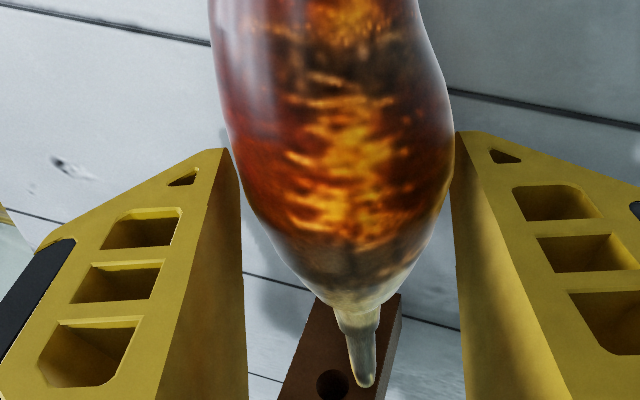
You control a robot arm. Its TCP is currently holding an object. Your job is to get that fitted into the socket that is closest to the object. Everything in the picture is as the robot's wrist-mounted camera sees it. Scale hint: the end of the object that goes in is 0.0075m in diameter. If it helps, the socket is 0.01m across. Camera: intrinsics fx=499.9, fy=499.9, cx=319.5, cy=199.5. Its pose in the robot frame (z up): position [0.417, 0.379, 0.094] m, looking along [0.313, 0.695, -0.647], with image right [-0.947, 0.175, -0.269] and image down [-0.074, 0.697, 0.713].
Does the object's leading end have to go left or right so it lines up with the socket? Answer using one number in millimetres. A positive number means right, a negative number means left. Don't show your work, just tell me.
-9.9
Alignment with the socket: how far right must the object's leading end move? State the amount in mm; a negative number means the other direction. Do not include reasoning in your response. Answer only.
-9.9
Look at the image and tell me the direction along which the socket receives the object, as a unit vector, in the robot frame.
[0.05, 1.00, 0.00]
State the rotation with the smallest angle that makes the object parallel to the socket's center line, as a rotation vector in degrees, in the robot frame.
[-6, 0, -2]
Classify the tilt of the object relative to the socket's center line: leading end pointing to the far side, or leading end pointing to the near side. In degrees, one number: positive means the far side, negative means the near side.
-6
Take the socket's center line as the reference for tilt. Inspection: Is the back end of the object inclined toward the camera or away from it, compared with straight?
The back end is inclined 6° away from the camera.
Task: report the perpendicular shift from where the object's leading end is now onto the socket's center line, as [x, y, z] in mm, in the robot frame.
[9.4, -0.5, 3.3]
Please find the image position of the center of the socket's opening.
(332, 385)
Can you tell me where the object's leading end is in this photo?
(365, 380)
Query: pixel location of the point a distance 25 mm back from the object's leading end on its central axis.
(358, 330)
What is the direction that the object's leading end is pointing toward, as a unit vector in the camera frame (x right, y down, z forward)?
[0.13, 0.76, 0.63]
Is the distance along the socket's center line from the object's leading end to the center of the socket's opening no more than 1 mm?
yes
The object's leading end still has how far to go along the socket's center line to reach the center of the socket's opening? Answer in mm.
0.7 mm
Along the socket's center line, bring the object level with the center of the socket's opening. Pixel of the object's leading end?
(365, 381)
